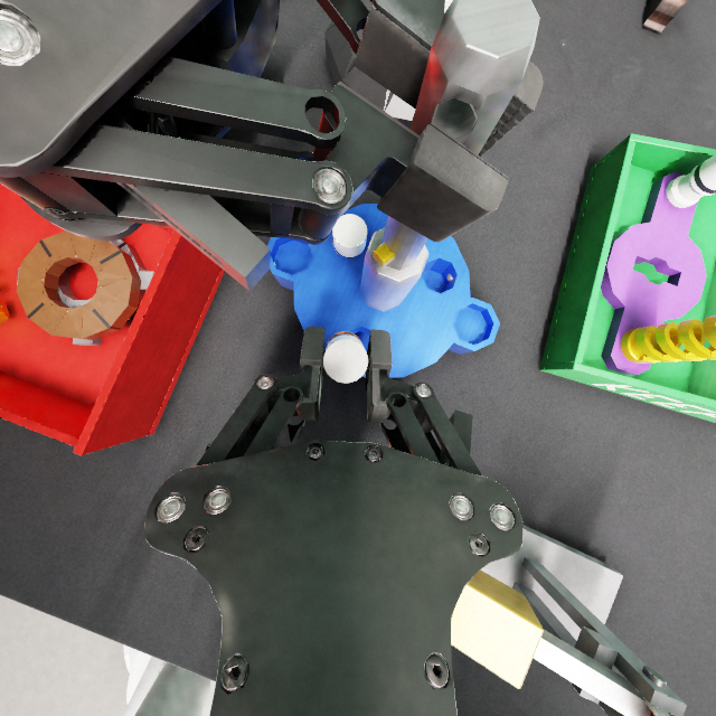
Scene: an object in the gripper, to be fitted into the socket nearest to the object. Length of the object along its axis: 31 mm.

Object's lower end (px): (344, 349)
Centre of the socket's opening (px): (361, 344)
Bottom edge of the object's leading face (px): (344, 366)
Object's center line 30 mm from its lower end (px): (345, 360)
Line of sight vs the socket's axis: 6 deg
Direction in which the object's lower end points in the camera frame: [-0.06, -0.18, 0.98]
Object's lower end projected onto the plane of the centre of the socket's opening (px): (345, 351)
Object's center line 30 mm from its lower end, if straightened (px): (344, 342)
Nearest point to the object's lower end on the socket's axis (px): (363, 341)
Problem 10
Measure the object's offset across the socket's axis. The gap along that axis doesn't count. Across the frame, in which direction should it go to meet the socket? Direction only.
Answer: right
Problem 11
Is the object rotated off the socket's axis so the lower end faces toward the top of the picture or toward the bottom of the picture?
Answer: Up
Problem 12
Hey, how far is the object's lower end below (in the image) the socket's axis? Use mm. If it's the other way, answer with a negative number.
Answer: 3.9
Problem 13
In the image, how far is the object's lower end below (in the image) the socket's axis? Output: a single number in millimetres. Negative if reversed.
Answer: 3.9
